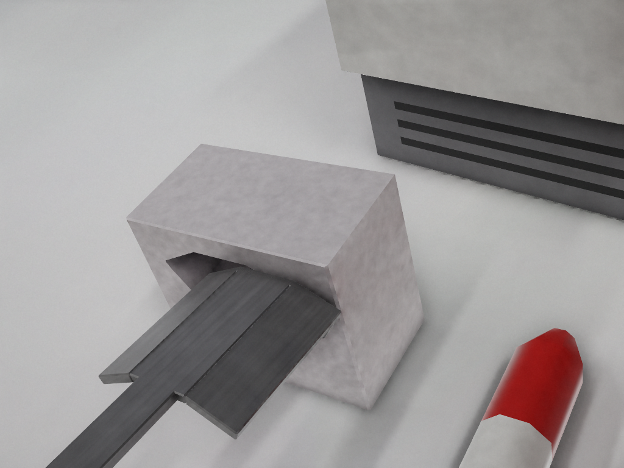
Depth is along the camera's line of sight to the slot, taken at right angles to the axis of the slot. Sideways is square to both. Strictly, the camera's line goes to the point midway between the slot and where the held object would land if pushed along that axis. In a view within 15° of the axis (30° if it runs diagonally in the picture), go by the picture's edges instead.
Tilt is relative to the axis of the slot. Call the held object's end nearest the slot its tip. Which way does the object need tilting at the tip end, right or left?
Left

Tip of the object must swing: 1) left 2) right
1

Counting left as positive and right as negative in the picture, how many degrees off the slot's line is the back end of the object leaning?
5°

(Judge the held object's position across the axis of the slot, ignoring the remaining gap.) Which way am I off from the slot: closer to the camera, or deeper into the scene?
Closer to the camera.

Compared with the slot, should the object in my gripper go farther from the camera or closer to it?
It should go farther from the camera.

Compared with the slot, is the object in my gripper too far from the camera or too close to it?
It's too close to the camera.

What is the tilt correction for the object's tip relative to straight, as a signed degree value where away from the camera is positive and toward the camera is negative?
-5°

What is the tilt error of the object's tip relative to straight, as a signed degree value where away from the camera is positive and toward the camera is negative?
+5°

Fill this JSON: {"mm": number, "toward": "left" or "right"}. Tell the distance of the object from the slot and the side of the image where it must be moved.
{"mm": 10.1, "toward": "left"}

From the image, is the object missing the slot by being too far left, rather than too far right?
No
